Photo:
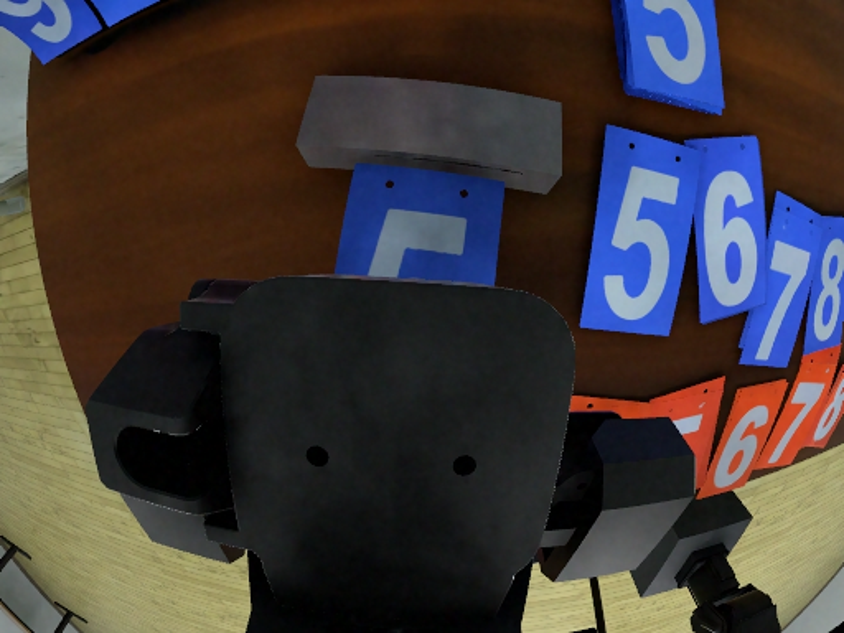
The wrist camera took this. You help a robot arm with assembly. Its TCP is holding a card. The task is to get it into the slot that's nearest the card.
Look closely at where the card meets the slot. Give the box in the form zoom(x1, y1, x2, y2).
zoom(340, 20, 630, 310)
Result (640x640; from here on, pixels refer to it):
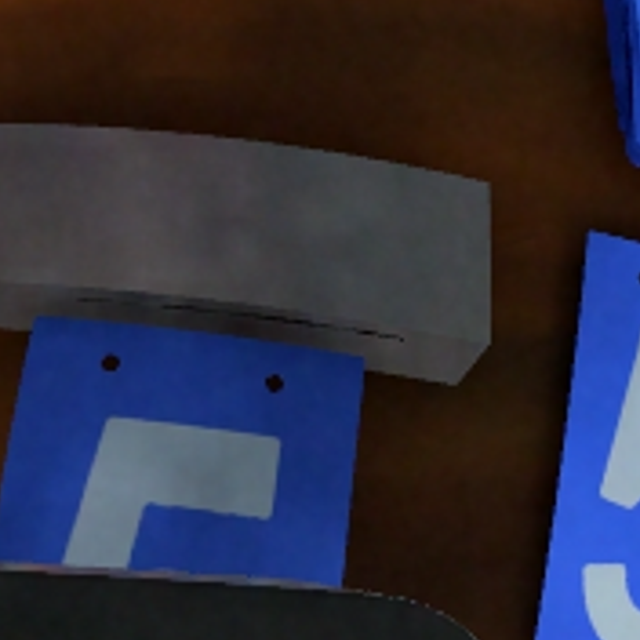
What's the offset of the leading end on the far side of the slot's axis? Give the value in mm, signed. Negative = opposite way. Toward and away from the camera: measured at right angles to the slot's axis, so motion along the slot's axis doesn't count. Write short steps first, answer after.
Leading end at [198, 328], slot at [236, 313]
Gap along the axis ≈ 4.0 mm
Pushed straight in, it lands at [200, 313]
Its miss has a component of 4.8 px farther from the camera
Scale that way ≈ 1.92 px/mm
Offset = 4.8 / 1.92 = 2.5 mm
Final answer: 2.5
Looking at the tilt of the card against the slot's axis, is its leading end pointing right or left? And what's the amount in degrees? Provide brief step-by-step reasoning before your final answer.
Leading end at [198, 328]
50 mm back along its center line: [173, 533]
If it were straight, that would be at [171, 534]
The difference has a component of 2.4 px right
At about 4.59 px/mm, that's 2.4 / 4.59 = 0.5 mm
Its tail end leans asin(0.5 / 50) = 1° that way, so its leading end points left
Final answer: Left, 1°
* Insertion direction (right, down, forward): [0.12, -0.99, 0.08]
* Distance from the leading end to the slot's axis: 8.5 mm
